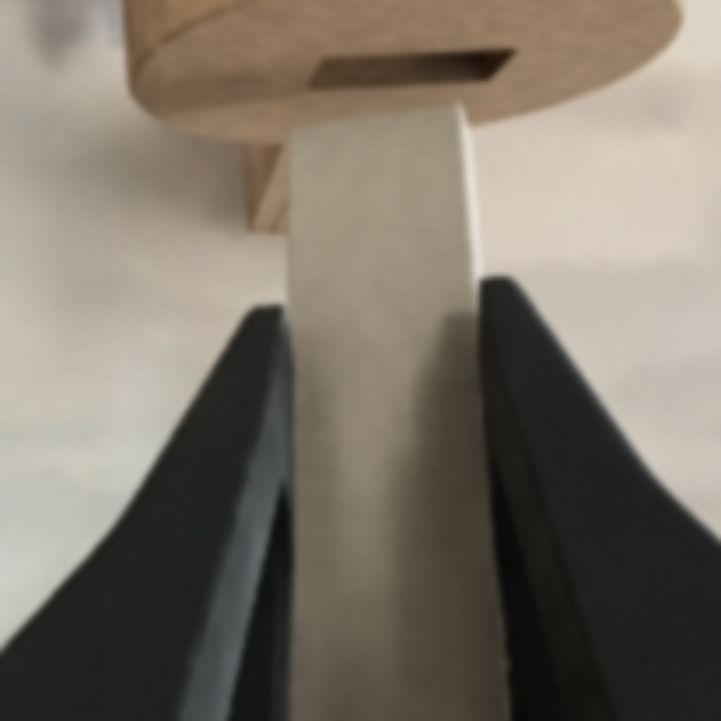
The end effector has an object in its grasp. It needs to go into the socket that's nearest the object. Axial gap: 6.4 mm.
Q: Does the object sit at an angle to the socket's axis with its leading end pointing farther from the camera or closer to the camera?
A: farther
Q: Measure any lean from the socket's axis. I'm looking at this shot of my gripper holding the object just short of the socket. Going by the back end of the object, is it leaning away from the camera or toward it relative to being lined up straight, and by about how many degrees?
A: Toward the camera, 16°
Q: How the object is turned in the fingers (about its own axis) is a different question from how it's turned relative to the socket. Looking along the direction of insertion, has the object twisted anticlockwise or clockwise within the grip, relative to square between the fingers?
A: anticlockwise
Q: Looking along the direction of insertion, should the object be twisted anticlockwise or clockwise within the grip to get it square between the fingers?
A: clockwise
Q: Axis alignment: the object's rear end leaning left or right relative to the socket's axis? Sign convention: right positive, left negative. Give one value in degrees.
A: -4
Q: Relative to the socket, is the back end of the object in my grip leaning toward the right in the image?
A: No
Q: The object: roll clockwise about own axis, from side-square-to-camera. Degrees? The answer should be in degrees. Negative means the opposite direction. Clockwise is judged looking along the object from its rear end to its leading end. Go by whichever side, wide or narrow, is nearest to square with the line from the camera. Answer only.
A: -10
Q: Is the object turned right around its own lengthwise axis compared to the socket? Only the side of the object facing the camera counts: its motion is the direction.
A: no
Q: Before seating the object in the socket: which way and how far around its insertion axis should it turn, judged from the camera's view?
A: clockwise 23°
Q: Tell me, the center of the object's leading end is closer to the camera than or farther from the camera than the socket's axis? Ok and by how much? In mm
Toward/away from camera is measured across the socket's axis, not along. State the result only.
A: 0 mm
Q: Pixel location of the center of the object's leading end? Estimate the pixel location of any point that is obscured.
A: [380, 132]
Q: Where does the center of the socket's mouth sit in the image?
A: [409, 70]
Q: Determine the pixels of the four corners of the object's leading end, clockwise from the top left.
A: [286, 124], [460, 100], [472, 139], [306, 162]
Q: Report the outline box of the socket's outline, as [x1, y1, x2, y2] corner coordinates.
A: [303, 48, 519, 91]
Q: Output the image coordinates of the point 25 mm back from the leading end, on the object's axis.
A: [391, 361]
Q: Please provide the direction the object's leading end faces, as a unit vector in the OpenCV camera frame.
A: [-0.05, -0.85, 0.52]
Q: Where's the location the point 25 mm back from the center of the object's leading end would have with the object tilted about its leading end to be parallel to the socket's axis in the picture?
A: [412, 375]
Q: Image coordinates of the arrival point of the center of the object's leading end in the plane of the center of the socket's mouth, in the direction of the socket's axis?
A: [373, 74]
